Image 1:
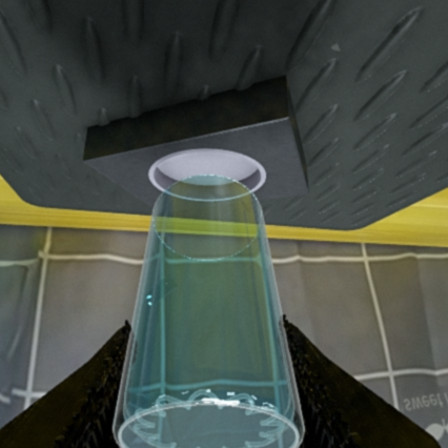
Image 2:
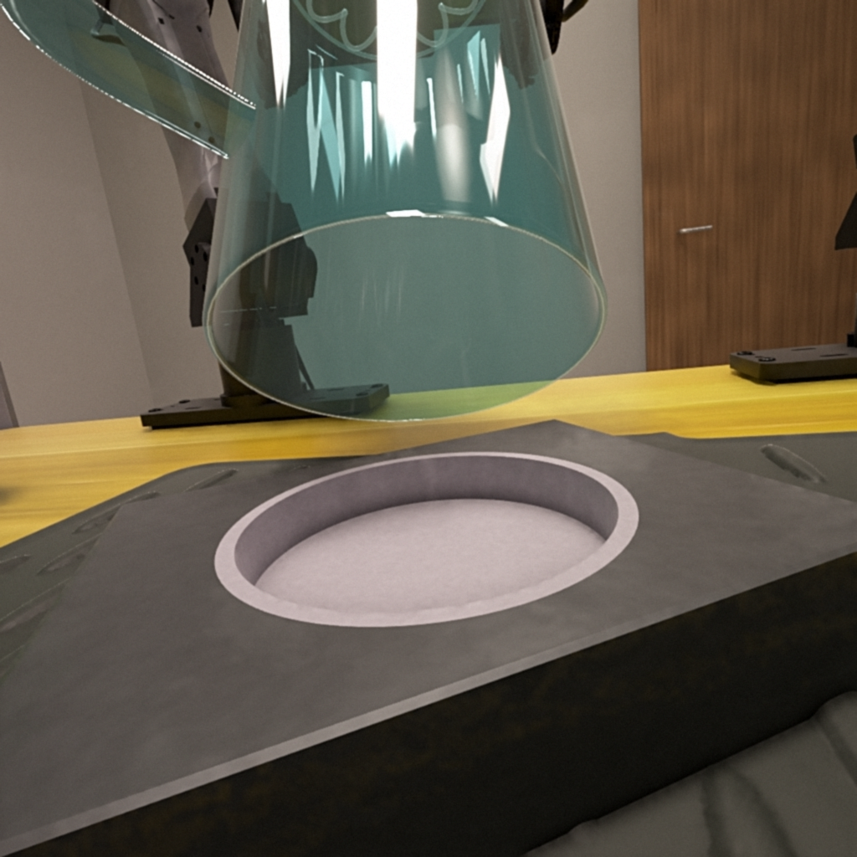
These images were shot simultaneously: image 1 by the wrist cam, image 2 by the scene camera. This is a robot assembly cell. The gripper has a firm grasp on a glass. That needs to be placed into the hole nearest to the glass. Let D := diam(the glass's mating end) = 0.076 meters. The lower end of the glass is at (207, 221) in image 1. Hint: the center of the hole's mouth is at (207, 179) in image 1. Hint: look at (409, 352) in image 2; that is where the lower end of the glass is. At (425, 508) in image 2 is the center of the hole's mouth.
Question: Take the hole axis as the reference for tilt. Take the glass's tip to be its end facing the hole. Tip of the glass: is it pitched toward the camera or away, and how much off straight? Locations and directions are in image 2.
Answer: Toward, 33°

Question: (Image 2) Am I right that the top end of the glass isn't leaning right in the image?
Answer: No

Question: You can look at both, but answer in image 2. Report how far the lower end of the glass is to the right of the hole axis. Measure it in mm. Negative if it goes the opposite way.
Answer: 0.7

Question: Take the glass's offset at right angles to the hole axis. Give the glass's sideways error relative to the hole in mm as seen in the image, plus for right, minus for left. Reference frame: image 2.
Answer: +0.7 mm

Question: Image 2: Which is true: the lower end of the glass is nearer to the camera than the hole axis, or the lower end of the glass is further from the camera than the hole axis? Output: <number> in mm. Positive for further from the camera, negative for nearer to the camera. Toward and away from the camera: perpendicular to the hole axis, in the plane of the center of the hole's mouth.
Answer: 0.7
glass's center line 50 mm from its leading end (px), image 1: (207, 275)
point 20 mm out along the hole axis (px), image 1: (206, 205)
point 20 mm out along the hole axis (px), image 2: (413, 416)
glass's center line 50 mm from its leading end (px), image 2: (399, 162)
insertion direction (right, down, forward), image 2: [0.11, 0.97, 0.22]
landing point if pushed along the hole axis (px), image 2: (428, 506)
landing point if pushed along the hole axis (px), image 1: (208, 178)

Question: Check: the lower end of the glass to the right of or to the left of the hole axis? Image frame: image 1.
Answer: right

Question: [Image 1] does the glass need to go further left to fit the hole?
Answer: yes
